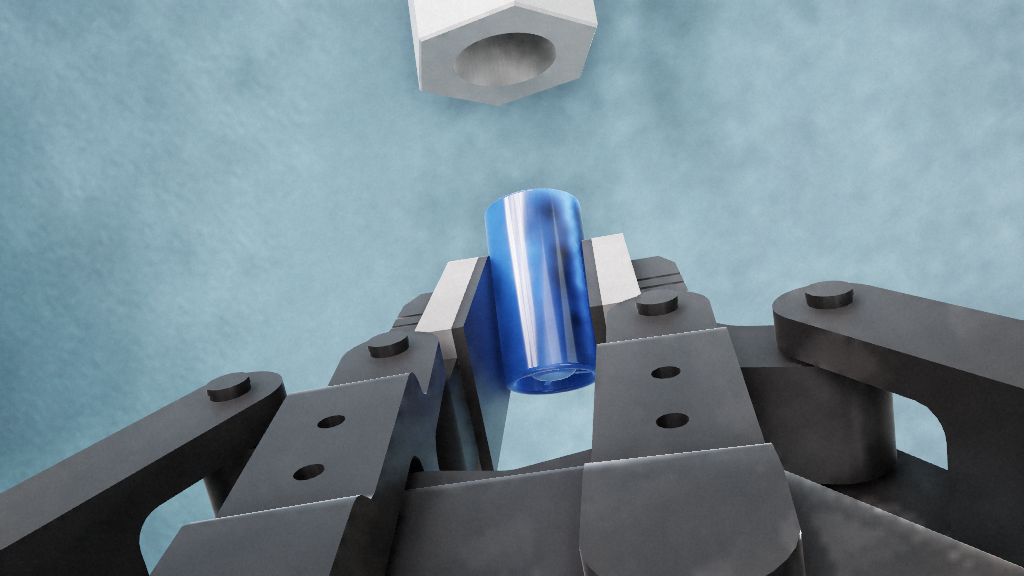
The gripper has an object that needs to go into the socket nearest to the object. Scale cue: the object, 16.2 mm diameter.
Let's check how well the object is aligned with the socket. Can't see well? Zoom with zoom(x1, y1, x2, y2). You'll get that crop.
zoom(200, 0, 710, 510)
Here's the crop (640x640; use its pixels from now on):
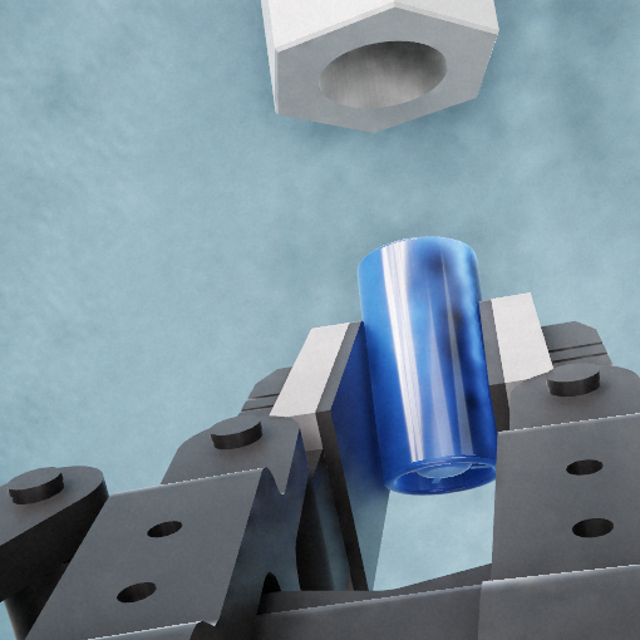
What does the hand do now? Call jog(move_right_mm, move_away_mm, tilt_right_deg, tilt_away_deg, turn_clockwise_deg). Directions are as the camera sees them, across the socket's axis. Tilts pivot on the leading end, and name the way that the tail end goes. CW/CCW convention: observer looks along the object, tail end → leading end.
jog(-0.4, 5.0, 1, 7, 0)
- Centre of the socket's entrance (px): (383, 76)
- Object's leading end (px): (416, 264)
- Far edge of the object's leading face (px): (420, 289)
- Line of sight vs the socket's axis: 61 degrees
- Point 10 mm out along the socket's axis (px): (393, 138)
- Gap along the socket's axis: 31 mm
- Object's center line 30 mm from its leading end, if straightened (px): (451, 482)
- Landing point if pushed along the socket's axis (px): (383, 58)
